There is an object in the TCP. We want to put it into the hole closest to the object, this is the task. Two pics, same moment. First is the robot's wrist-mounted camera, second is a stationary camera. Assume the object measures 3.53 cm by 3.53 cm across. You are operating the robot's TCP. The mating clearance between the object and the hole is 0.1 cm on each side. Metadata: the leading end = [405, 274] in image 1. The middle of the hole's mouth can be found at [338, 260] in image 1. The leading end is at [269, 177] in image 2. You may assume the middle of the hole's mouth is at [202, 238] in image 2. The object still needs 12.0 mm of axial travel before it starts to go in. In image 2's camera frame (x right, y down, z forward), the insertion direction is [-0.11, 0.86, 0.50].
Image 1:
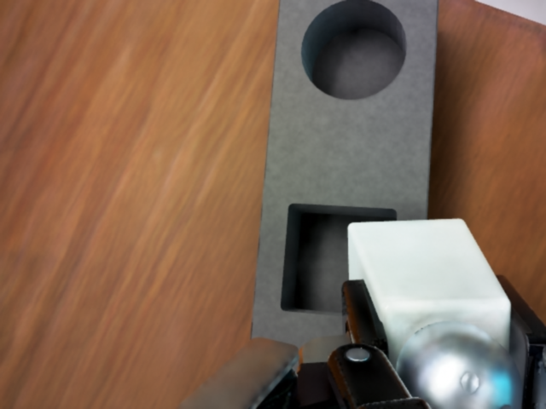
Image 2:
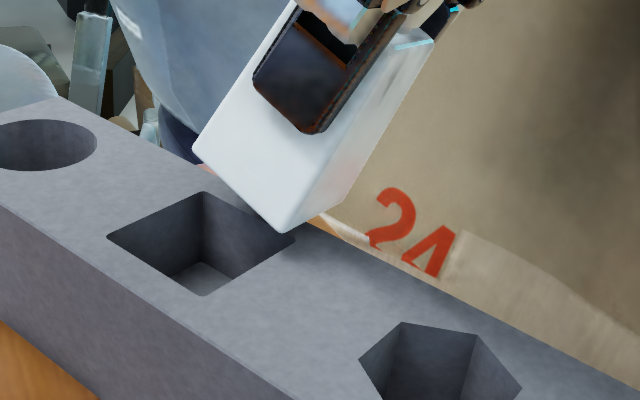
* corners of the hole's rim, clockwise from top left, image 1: [288, 203], [397, 209], [390, 321], [280, 310]
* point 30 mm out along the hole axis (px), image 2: [206, 139]
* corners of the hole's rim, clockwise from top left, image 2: [103, 236], [203, 190], [298, 240], [202, 298]
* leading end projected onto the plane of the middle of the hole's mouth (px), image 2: [266, 213]
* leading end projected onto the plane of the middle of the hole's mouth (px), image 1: [405, 275]
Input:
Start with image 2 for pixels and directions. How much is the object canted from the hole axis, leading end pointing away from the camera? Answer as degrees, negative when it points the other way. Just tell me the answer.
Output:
6
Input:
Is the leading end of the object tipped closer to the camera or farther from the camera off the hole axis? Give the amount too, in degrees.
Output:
6° farther
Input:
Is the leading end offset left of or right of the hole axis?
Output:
right
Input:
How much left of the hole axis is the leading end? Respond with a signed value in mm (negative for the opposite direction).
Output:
-17.3
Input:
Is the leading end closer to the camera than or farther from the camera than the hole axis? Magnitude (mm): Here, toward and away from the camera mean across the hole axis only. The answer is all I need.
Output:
14.9 mm farther
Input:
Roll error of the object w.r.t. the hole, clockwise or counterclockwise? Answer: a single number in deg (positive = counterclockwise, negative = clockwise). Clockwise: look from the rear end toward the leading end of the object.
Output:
5
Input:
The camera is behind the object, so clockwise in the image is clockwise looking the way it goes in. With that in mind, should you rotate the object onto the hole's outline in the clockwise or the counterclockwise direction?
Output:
Rotate it in the clockwise direction.
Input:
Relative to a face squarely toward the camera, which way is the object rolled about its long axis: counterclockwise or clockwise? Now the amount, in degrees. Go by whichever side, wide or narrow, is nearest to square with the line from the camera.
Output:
20° clockwise
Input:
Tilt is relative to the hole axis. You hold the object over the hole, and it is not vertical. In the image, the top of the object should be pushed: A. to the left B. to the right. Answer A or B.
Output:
A
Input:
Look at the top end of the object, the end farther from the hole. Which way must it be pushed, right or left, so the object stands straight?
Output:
Left
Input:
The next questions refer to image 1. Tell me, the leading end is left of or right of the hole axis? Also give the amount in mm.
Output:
22.2 mm right
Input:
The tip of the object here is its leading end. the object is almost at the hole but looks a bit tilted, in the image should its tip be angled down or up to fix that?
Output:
its tip should be angled down.
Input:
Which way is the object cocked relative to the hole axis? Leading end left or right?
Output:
left
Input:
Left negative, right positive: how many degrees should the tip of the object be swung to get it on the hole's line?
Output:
9°
